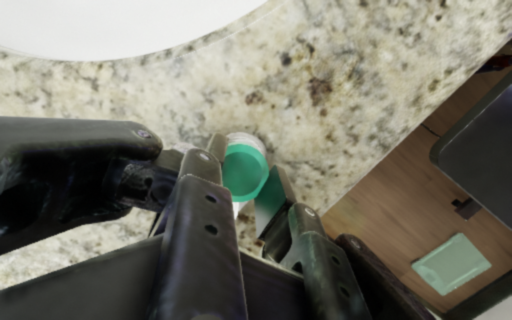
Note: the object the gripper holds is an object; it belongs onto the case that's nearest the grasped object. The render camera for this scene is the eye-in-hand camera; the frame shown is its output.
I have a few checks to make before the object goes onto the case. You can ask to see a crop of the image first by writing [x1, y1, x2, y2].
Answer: [180, 110, 290, 220]
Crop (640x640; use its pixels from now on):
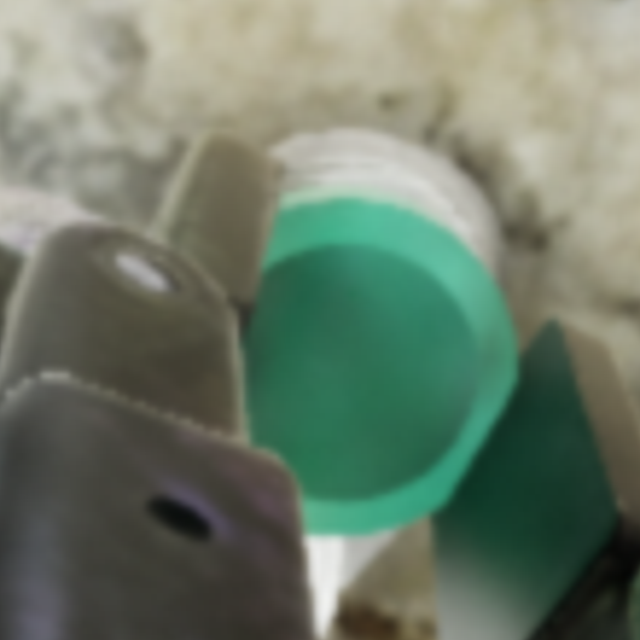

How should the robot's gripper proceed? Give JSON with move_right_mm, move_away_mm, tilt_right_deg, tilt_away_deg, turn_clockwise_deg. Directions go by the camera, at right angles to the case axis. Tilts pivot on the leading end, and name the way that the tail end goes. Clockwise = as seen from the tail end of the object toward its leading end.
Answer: {"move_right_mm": 0.3, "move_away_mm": -2.4, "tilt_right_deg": -5, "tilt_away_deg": 9, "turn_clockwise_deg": 0}
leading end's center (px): (339, 347)
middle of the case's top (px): (348, 311)
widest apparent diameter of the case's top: 282 px
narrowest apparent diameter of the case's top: 261 px
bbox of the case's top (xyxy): [207, 175, 487, 437]
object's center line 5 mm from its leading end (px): (342, 362)
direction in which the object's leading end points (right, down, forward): [-0.12, -0.23, 0.97]
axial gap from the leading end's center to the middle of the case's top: 3 mm
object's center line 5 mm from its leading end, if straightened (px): (336, 370)
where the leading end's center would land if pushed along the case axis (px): (341, 334)
